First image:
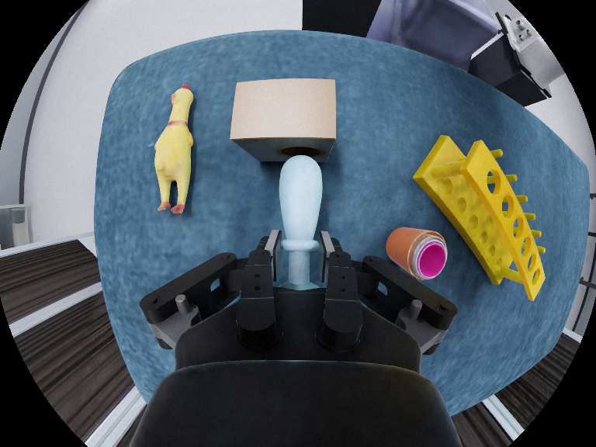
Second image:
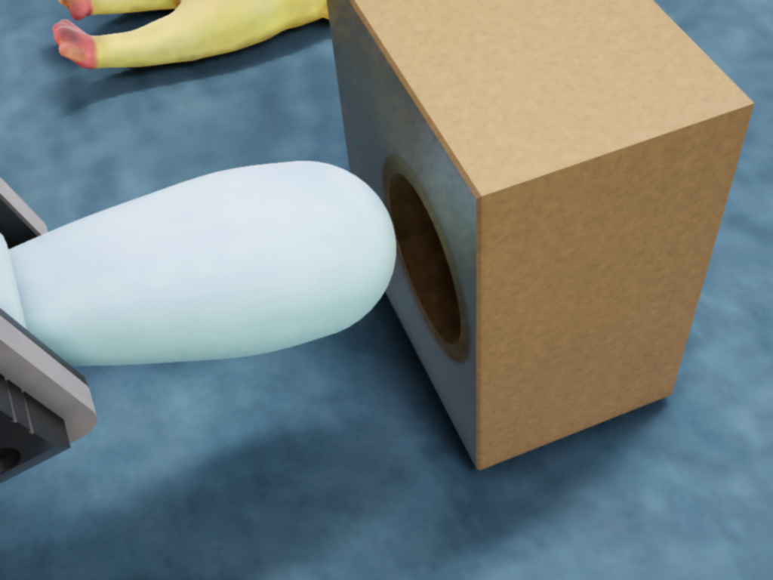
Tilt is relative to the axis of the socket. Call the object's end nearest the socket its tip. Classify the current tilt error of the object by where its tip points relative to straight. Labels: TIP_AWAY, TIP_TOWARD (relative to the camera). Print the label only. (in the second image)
TIP_AWAY

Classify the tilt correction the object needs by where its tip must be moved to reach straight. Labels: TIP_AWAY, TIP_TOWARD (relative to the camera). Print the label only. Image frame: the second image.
TIP_TOWARD

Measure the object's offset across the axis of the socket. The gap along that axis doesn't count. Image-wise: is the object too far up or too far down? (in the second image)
Too far up

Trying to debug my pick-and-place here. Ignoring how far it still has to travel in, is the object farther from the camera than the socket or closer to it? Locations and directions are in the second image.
Closer

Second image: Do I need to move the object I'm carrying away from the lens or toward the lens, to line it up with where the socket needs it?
I need to move it away from the lens.

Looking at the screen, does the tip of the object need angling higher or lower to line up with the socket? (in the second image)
Higher

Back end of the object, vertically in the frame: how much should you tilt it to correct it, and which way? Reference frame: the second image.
6°, down

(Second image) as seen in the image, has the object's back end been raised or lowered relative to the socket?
it's been raised.
